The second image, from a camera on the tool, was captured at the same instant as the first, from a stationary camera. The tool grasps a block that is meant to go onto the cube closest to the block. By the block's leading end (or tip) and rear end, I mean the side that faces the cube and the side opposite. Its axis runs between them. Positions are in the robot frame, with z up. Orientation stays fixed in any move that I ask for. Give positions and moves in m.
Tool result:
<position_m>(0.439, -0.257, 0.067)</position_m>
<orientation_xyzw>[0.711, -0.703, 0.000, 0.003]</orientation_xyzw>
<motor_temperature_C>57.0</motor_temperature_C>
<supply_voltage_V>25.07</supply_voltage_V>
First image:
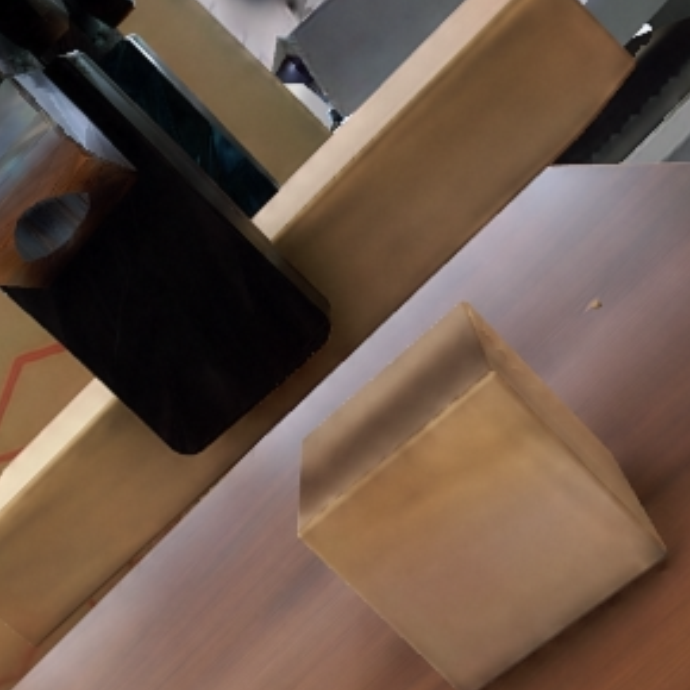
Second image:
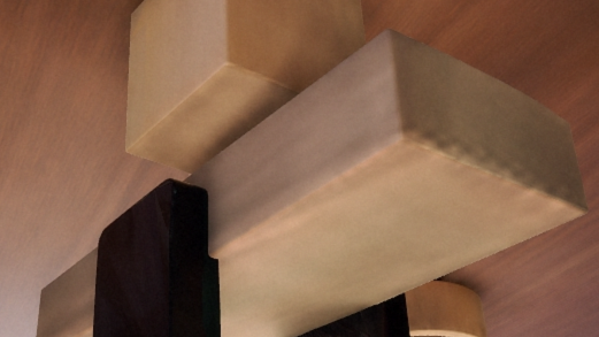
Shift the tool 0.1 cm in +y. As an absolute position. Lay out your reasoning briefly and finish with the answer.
Now at (0.439, -0.257, 0.067)
Move by (0.000, 0.001, 0.000)
x: 0.439 + 0.000 = 0.439
y: -0.257 + 0.001 = -0.256
z: 0.067 + 0.000 = 0.067
Answer: (0.439, -0.256, 0.067)
